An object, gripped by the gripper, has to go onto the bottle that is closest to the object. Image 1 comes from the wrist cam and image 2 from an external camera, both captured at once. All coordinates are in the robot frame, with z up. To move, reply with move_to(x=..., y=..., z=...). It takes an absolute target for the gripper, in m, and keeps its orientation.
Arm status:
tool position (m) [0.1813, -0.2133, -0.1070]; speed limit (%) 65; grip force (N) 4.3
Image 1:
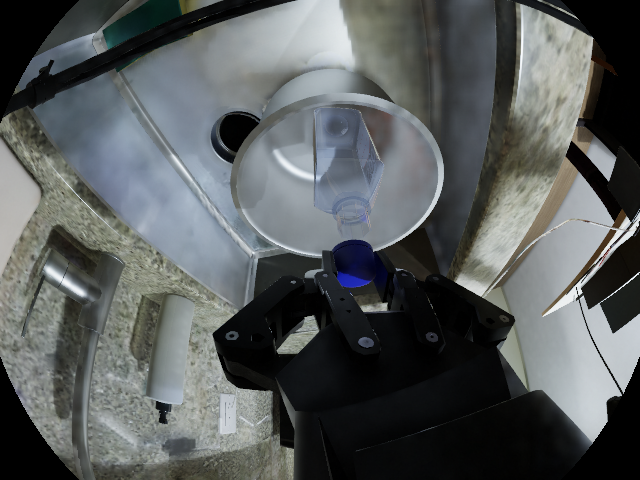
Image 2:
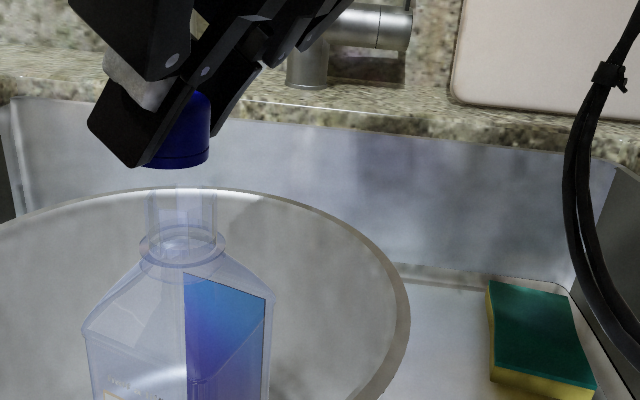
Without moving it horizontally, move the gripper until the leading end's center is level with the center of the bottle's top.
move_to(x=0.1813, y=-0.2133, z=-0.1214)
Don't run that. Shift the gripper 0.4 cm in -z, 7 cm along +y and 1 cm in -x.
move_to(x=0.1713, y=-0.1433, z=-0.1110)
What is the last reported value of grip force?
4.3 N
